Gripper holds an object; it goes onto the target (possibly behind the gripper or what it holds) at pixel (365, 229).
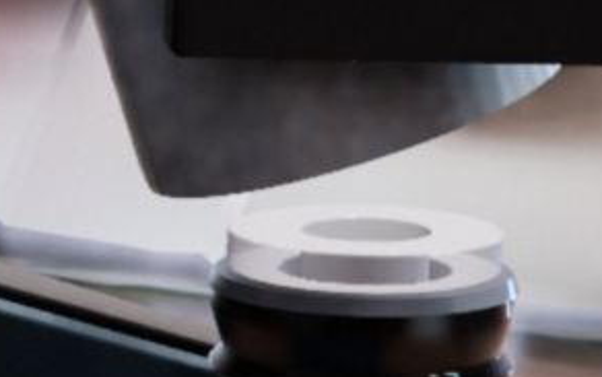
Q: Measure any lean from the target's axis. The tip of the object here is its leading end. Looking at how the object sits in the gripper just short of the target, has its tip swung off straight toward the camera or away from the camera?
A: Its tip has swung 2° away from the camera.
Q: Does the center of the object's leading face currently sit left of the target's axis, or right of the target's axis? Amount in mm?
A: left, 0.8 mm
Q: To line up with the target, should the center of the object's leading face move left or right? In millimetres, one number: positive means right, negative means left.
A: 0.8
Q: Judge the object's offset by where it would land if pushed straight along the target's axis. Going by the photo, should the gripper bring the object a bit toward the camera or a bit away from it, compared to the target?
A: A bit toward the camera, 4.9 mm.
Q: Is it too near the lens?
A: No
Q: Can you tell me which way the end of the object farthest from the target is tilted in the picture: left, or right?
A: Left
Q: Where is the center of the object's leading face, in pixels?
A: (355, 118)
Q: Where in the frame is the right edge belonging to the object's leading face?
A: (566, 55)
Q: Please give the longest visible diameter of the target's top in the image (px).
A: 276 px
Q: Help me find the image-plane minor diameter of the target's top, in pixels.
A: 51 px
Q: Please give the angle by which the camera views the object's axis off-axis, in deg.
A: 79°
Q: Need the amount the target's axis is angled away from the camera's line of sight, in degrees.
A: 79°
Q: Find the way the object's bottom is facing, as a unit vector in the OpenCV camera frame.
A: [0.29, 0.93, 0.24]
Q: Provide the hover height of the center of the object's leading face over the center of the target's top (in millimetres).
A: 6.0 mm
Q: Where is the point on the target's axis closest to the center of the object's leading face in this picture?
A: (368, 132)
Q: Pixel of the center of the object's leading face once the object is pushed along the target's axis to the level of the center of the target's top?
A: (353, 214)
